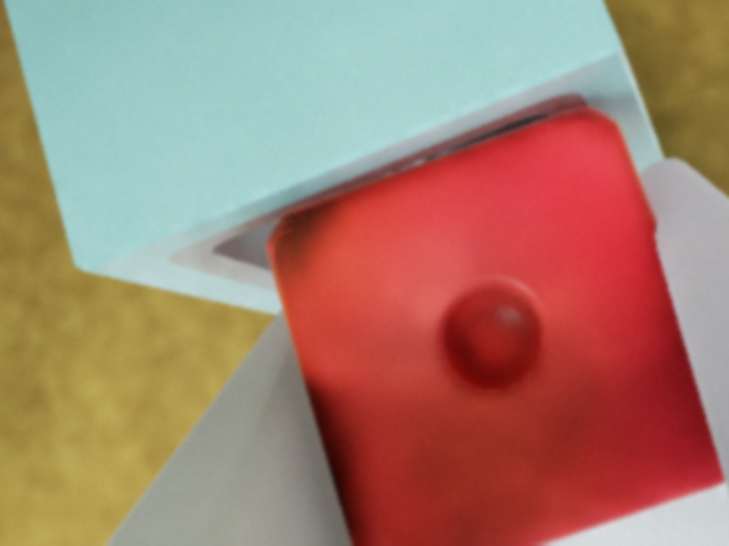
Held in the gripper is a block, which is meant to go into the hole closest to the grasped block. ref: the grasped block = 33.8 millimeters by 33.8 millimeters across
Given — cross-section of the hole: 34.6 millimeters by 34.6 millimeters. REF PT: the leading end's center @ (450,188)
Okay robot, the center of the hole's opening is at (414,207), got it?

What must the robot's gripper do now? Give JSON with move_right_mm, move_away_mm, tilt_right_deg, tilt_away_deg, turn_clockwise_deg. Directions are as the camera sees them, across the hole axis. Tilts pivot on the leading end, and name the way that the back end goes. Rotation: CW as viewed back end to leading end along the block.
{"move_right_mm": -4.2, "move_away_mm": 4.6, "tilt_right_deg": 1, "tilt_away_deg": 0, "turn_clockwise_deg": -5}

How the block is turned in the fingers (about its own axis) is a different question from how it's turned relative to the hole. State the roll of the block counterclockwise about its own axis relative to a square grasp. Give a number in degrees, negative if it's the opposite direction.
-5

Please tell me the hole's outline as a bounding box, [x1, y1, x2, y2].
[202, 109, 589, 283]

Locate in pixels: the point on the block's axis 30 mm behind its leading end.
(555,491)

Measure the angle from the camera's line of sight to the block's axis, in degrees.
78 deg

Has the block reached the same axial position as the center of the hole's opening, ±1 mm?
Yes

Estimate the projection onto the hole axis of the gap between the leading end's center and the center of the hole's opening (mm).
1 mm

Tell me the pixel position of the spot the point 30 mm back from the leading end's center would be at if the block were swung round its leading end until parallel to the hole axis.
(562,489)

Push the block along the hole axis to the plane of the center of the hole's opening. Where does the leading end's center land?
(449,183)
